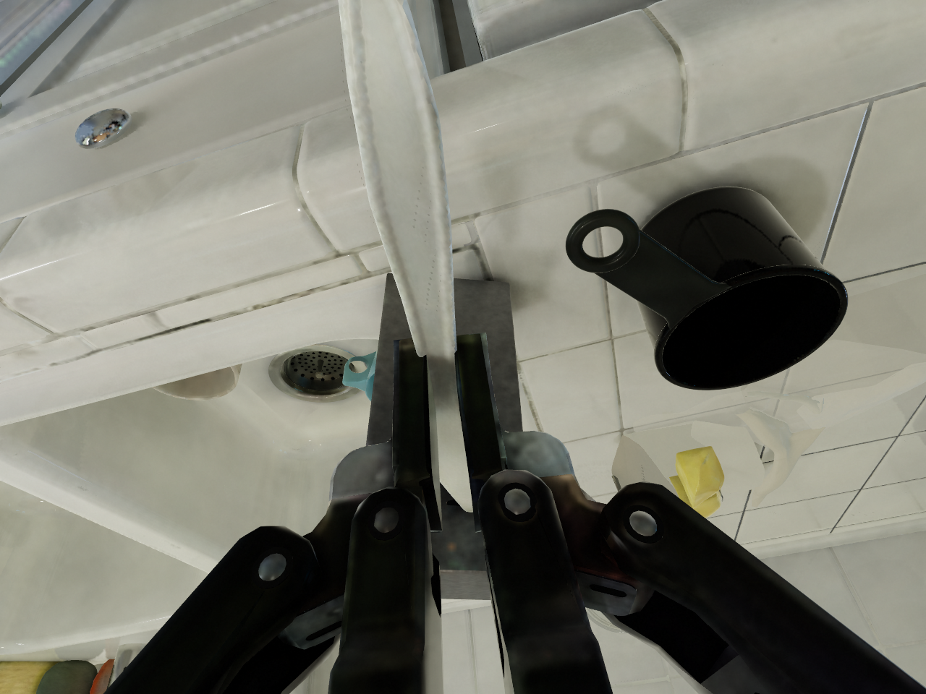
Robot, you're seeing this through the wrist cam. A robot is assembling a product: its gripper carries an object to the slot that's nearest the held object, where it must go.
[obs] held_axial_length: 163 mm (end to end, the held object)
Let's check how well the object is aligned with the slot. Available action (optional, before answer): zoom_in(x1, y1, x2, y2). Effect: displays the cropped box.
zoom_in(430, 470, 530, 570)
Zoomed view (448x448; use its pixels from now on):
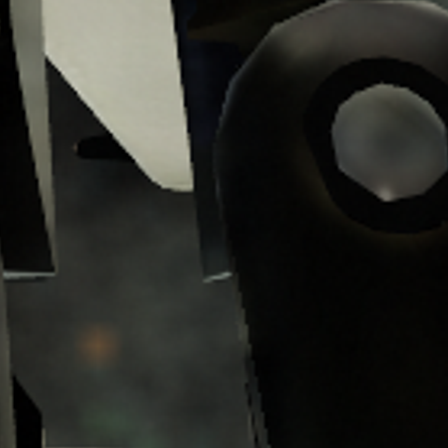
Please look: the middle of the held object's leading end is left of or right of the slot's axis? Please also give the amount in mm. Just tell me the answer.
Right, 4.1 mm
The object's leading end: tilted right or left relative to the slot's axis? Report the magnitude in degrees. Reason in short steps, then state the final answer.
Leading end at (188,187)
20 mm back along its center line: (169,75)
If it were straight, that would be at (223,71)
The difference has a component of 51.1 px left
At about 14.14 px/mm, that's 51.1 / 14.14 = 3.6 mm
Its tail end leans asin(3.6 / 20) = 10° that way, so its leading end points right
Answer: Right, 10°
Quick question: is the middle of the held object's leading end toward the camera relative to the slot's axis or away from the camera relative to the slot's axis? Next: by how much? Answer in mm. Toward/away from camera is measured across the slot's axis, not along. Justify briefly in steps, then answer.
Leading end at (188,187), slot at (145,147)
Gap along the axis ≈ 2.9 mm
Pushed straight in, it lands at (183,203)
Its miss has a component of 41.7 px toward the camera
Scale that way ≈ 12.07 px/mm
Offset = 41.7 / 12.07 = 3.5 mm
Answer: Toward, 3.5 mm
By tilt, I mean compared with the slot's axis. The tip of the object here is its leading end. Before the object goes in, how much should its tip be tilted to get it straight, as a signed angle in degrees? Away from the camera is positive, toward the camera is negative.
-4°
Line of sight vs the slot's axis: 25°
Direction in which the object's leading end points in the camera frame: [0.08, 0.63, 0.77]
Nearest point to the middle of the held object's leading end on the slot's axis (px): (149,131)
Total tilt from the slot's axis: 11°
